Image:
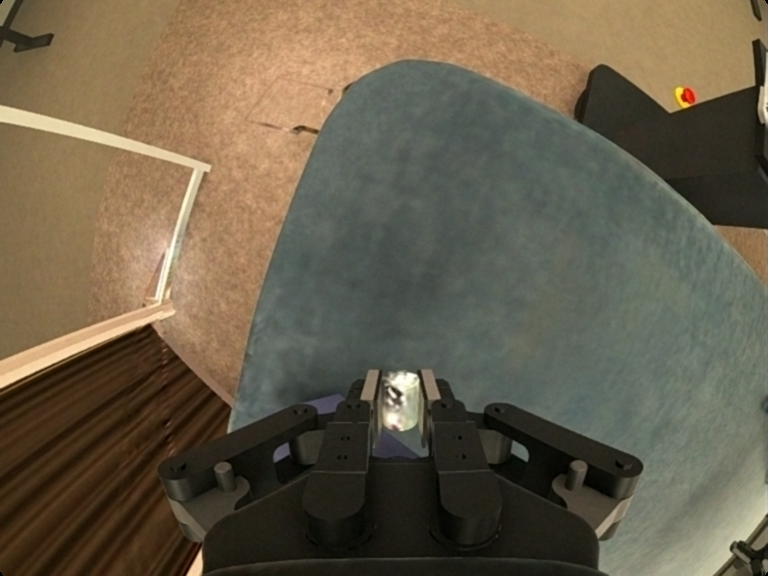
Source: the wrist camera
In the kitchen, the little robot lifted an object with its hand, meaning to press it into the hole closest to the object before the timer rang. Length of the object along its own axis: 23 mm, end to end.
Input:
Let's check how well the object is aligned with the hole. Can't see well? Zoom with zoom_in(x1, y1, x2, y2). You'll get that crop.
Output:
zoom_in(320, 350, 480, 510)
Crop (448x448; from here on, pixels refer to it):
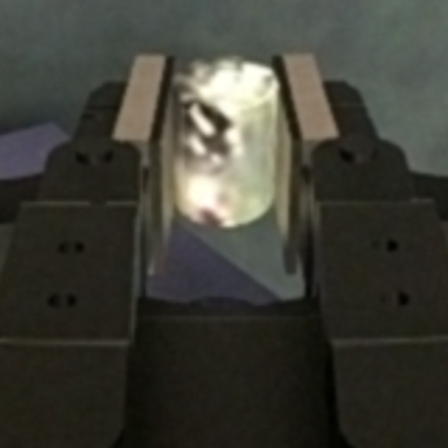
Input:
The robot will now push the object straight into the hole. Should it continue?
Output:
Not yet. Tilt the object's tail end 4° right and 5° farther from the camera, pivoting on its leading end. Shift the object 2 mm right and 1 mm farther from the camera. Then push it straight in.
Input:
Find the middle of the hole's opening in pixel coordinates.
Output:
(221,326)
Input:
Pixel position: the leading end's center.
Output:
(224,195)
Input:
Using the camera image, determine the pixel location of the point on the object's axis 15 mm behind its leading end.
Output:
(225,123)
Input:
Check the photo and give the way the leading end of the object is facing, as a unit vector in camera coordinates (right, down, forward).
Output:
[0.01, 0.96, 0.27]
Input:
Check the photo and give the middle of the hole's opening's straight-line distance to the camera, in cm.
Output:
17.7 cm
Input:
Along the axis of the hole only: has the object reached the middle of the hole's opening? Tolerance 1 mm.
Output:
no
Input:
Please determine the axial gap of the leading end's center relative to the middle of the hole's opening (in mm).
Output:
31
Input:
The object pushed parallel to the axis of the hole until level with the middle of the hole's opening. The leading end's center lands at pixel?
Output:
(210,328)
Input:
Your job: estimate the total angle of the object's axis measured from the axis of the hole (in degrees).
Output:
7
